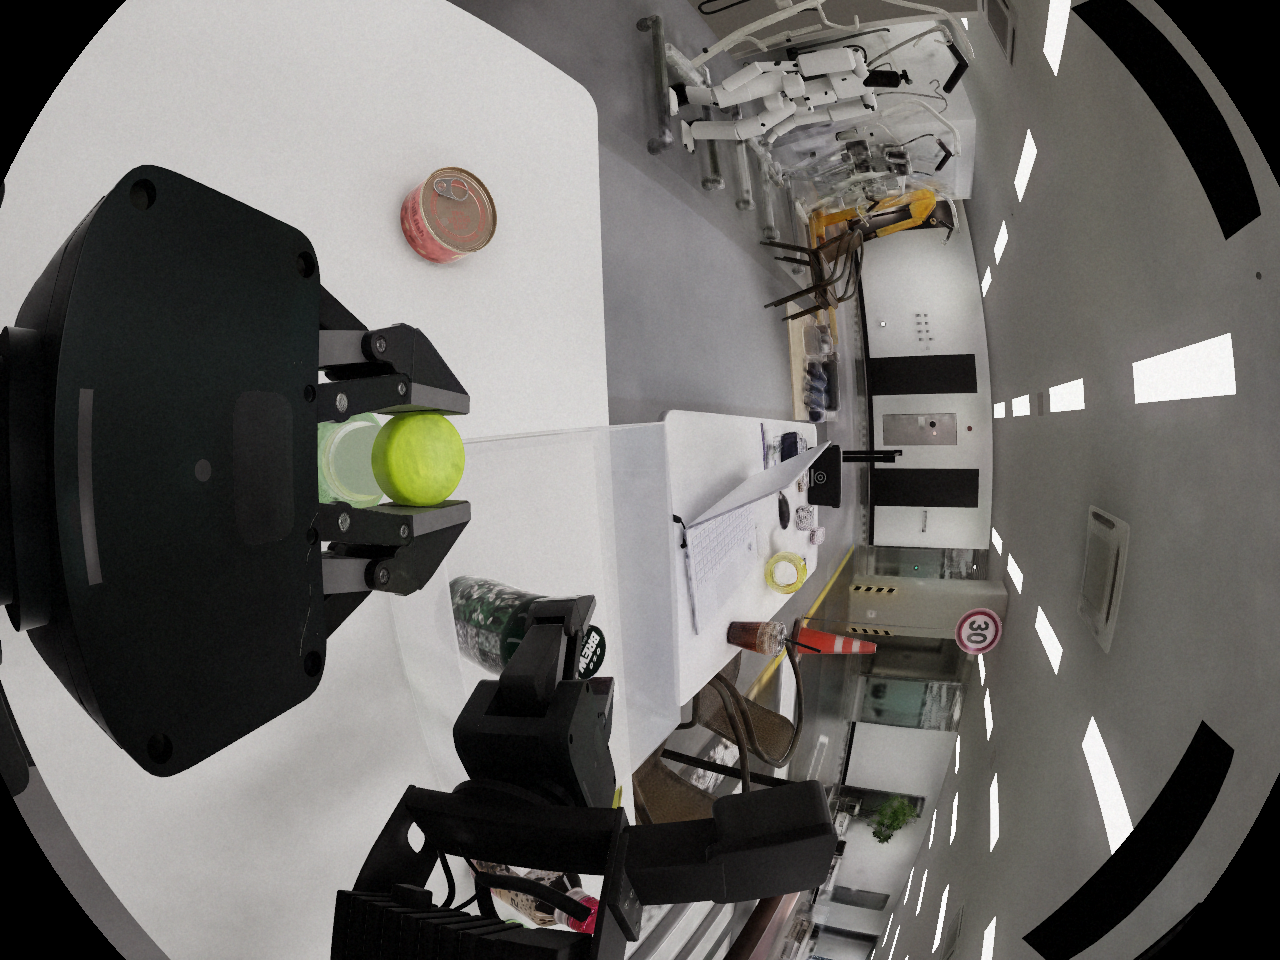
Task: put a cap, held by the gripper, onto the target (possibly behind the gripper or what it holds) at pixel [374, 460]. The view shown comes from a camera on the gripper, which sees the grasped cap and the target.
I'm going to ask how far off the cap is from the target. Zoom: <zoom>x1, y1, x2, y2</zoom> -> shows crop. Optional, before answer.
<zoom>320, 370, 520, 570</zoom>
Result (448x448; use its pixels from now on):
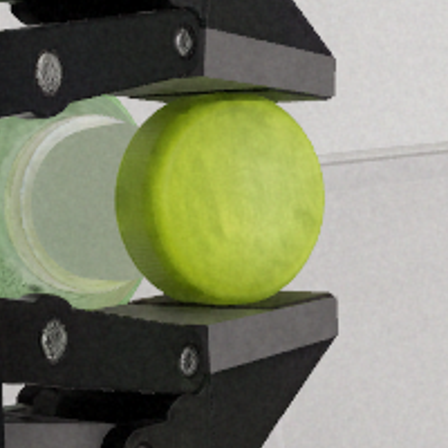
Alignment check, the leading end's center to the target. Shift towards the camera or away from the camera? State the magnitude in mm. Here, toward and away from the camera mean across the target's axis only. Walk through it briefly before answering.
Leading end at x=206, y=199, target at x=122, y=202
Gap along the axis ≈ 25.3 mm
Pushed straight on, it lands at x=132, y=203
Its miss has a component of 10.1 px away from the camera
Scale that way ≈ 5.21 px/mm
Offset = 10.1 / 5.21 = 1.9 mm
So: 1.9 mm towards
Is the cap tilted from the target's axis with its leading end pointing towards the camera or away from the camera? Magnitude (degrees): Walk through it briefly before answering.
If it were straight, the cap would be seen about 30° from end-on
It's seen about 29° from end-on
Its tail end leans 30 - 29 = 1° towards the camera, so its leading end points away from the camera
So: 1° away
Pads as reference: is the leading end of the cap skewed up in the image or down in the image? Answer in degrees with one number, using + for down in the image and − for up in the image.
1
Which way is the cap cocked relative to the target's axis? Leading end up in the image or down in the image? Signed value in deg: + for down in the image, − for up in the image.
0
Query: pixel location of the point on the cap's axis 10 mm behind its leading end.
x=239, y=198
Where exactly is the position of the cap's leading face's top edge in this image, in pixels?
x=203, y=94
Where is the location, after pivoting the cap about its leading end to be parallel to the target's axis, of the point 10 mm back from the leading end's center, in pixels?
x=240, y=197
